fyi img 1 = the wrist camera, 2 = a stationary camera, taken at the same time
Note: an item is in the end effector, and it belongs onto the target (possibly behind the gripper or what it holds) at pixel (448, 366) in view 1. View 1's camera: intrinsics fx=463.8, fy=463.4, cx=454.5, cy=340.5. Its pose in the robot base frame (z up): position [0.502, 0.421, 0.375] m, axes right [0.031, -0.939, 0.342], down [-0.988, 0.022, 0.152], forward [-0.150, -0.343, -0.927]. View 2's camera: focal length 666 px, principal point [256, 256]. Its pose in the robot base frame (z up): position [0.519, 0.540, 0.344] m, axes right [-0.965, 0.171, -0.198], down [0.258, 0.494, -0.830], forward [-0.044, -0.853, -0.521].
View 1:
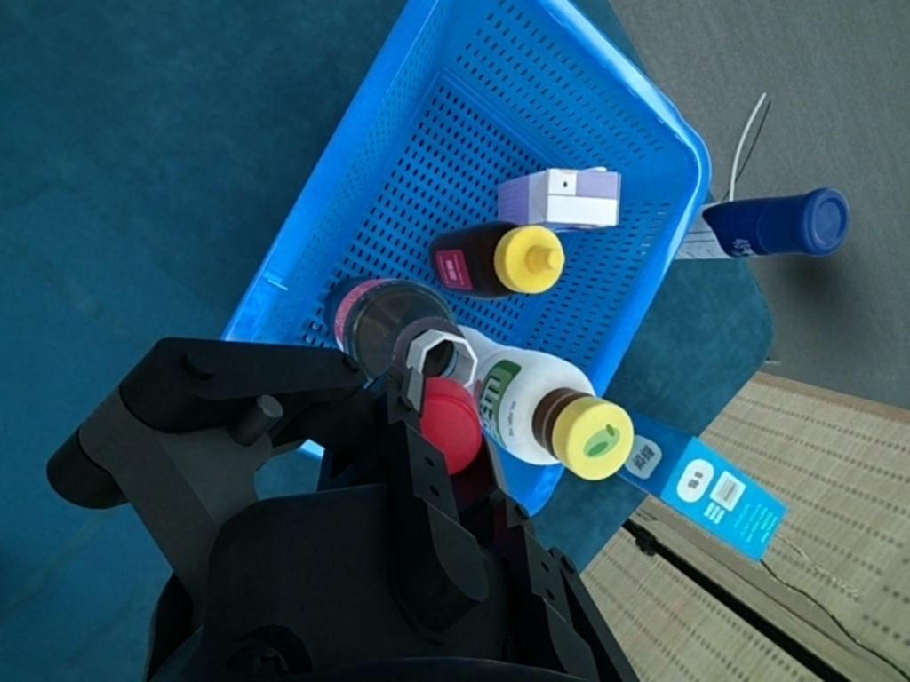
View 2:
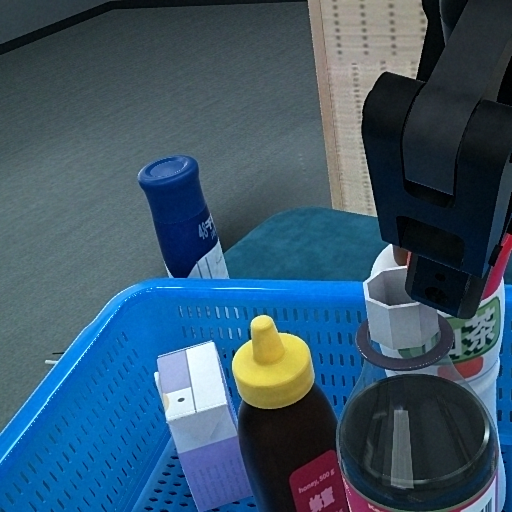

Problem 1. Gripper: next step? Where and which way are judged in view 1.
Tilt the item's rear end 17° right and 4° toward the top of the picture, pivoting on its leading end. Shift the item 0.0066 m right and 0.0170 m toward the top of the picture. Then slide it straight on.
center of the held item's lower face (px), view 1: [437, 415]
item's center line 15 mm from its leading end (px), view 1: [437, 431]
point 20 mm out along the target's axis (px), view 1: [467, 378]
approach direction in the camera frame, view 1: [-0.34, -0.15, 0.93]
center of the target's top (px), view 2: [398, 286]
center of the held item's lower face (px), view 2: [453, 268]
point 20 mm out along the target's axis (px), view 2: [393, 236]
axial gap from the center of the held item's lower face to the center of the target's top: 0.0058 m
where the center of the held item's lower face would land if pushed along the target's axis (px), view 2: [454, 282]
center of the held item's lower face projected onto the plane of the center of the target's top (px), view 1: [432, 410]

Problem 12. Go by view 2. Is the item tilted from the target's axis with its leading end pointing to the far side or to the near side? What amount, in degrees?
15° to the far side

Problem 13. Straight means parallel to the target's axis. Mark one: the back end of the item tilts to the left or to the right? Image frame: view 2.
right

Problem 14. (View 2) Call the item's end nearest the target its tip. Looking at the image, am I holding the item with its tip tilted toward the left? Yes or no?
Yes
